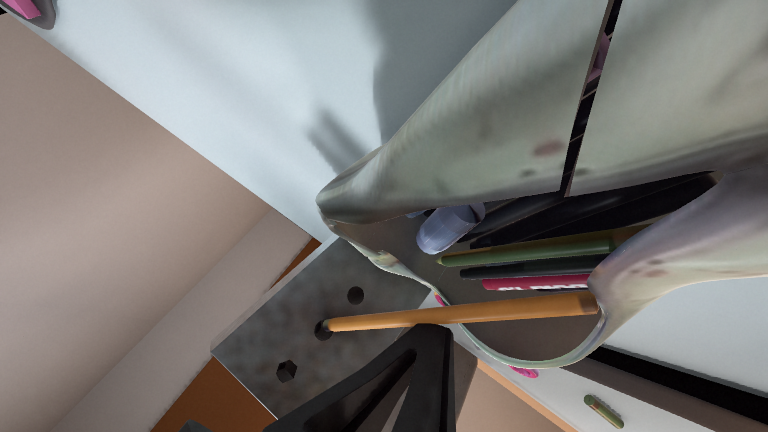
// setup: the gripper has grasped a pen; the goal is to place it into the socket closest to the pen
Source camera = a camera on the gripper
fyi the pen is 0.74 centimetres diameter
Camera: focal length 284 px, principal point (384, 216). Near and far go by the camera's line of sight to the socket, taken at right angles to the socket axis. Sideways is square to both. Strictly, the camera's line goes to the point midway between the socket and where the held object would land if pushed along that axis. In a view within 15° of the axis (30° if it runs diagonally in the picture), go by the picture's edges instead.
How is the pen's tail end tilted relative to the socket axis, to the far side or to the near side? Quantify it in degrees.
far side, 19 deg

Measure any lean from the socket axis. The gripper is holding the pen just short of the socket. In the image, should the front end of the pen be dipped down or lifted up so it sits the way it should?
up

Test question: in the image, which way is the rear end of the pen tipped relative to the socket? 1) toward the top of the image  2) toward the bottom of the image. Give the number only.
1

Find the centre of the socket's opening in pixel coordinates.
(324, 330)

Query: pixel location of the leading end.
(325, 325)

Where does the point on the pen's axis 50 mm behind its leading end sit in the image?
(392, 319)

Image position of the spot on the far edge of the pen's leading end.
(329, 327)

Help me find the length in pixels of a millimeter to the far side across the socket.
1.6

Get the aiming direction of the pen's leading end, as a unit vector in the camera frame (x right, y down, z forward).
[-0.78, 0.27, 0.56]

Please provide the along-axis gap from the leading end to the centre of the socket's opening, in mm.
1 mm

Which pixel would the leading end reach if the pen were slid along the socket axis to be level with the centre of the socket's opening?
(325, 325)

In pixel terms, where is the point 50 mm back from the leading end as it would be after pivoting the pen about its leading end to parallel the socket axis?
(362, 337)
